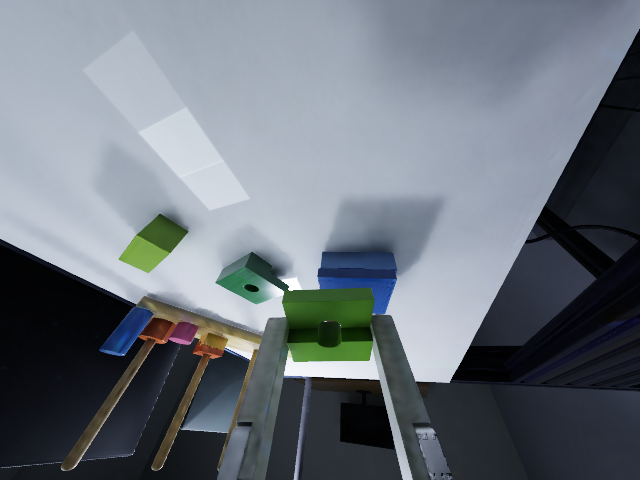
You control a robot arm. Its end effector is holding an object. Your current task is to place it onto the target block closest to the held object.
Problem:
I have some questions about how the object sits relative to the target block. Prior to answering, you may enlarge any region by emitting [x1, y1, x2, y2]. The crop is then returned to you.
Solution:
[170, 100, 460, 390]
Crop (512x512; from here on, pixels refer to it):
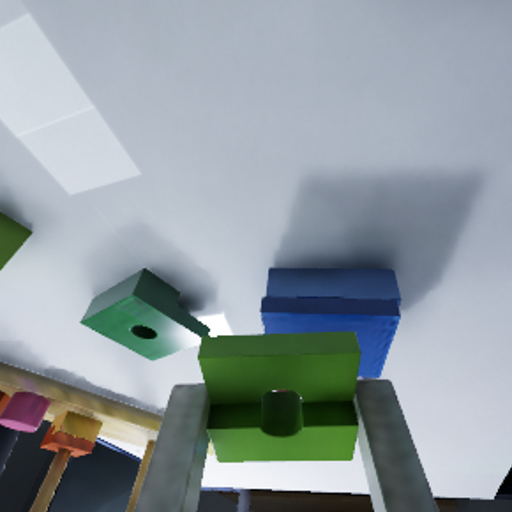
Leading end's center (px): (280, 380)
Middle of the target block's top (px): (326, 348)
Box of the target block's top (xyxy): [258, 312, 402, 378]
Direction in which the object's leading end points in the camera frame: [0.01, -0.57, 0.82]
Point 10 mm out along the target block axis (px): (326, 365)
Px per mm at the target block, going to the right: 1.8
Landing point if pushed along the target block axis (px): (284, 313)
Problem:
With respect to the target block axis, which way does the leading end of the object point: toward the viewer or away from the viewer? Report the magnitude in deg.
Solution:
Away, 10 degrees
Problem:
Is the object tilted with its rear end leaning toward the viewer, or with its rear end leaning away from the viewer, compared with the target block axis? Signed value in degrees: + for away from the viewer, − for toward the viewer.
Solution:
-10
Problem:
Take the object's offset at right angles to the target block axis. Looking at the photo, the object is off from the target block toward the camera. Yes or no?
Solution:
Yes
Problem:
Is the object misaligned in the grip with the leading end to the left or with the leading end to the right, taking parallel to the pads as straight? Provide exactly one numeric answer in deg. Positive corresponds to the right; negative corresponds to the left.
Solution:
0
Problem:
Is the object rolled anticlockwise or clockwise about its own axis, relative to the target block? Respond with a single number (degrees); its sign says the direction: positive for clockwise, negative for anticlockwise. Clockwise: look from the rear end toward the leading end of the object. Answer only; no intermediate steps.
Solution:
+1
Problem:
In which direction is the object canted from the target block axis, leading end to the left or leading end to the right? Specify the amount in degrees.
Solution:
Left, 5 degrees
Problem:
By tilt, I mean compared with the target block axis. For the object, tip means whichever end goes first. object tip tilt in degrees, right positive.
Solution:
-5
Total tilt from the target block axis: 12 degrees
